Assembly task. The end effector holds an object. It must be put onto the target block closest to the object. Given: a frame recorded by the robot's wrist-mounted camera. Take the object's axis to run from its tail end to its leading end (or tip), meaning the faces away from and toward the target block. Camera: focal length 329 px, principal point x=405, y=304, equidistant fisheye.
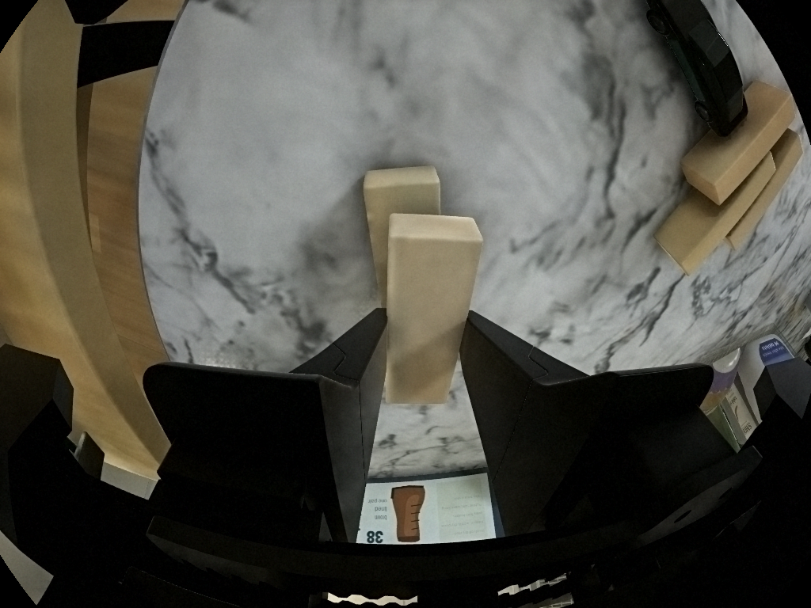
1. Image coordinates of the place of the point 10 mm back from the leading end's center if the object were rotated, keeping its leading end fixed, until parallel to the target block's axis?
x=424, y=332
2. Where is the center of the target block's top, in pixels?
x=409, y=276
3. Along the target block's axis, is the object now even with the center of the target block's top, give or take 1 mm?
no
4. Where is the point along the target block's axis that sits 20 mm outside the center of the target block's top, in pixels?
x=412, y=314
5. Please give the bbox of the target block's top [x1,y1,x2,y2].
[361, 179, 441, 343]
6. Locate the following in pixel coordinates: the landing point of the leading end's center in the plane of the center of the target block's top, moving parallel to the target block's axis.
x=419, y=289
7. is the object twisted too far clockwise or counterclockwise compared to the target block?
clockwise
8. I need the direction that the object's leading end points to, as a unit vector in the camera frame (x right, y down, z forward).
[-0.02, -0.63, 0.77]
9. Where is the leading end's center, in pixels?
x=422, y=311
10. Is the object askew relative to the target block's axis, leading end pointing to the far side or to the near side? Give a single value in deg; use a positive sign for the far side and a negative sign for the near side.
4
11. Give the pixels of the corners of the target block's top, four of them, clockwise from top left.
x=361, y=186, x=441, y=179, x=441, y=339, x=387, y=343
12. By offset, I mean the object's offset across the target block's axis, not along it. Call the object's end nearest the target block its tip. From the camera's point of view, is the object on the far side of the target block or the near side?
The far side
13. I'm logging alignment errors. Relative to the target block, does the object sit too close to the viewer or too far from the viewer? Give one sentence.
It sits too far from the viewer.
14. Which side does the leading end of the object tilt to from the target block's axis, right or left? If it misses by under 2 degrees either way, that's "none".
none
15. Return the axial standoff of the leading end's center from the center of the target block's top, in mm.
12.4 mm
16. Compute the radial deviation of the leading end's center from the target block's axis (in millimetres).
7.5 mm
